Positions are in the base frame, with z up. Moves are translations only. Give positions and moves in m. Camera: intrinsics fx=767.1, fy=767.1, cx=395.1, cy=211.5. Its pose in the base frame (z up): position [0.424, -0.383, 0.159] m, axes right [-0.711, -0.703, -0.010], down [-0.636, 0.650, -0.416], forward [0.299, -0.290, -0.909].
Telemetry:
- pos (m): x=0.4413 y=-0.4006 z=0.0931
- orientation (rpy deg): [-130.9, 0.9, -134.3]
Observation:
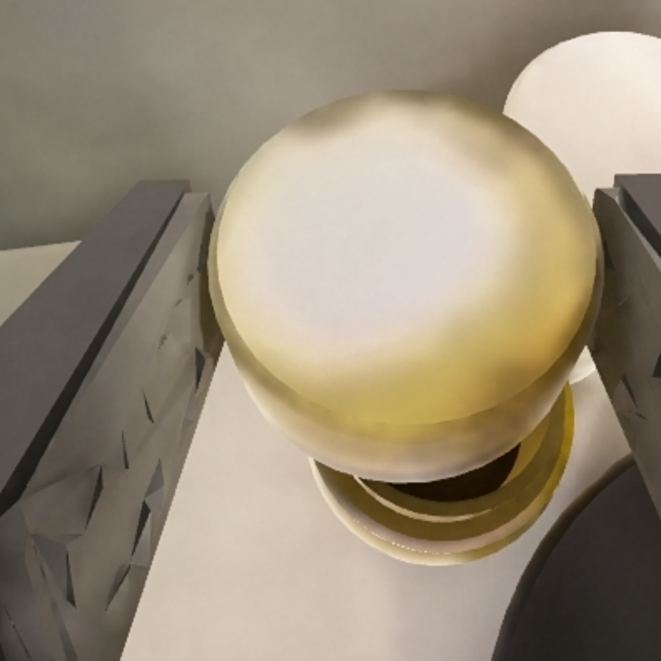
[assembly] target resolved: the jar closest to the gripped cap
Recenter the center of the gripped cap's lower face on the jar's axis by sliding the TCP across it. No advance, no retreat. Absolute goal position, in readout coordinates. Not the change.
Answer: x=0.4352 y=-0.4007 z=0.0931

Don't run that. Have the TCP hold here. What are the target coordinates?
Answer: x=0.4413 y=-0.4006 z=0.0931
